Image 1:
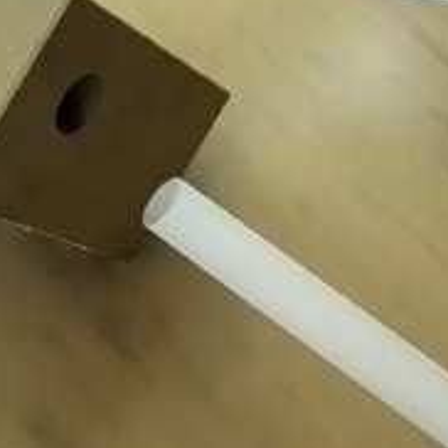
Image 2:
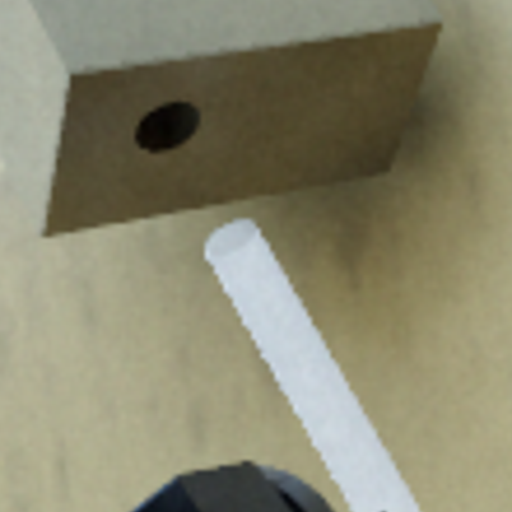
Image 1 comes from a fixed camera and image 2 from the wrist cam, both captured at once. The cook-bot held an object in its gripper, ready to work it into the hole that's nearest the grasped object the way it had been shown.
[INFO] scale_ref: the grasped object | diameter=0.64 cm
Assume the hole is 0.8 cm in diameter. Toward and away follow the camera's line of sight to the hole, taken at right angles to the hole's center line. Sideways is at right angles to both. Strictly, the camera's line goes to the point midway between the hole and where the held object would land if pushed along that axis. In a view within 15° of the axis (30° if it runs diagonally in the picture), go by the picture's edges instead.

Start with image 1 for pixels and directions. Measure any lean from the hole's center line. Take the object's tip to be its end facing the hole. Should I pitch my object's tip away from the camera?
Yes.
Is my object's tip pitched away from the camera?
No.
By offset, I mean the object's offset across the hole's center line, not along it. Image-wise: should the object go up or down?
Up
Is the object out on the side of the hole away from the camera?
Yes
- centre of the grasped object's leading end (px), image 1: [162, 201]
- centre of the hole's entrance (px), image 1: [79, 103]
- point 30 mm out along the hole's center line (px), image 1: [288, 233]
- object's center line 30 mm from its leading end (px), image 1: [378, 359]
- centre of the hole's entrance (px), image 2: [167, 127]
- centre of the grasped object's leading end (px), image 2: [230, 238]
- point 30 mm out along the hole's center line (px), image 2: [275, 321]
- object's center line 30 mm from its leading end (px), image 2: [351, 449]
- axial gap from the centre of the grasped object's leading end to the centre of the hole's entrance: 14.2 mm
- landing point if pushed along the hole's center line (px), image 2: [181, 151]
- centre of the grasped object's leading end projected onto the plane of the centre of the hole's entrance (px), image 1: [69, 142]
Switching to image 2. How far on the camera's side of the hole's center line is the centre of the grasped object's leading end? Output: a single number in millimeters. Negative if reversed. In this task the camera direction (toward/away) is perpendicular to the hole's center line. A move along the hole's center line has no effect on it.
-5.2
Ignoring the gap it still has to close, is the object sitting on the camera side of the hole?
No
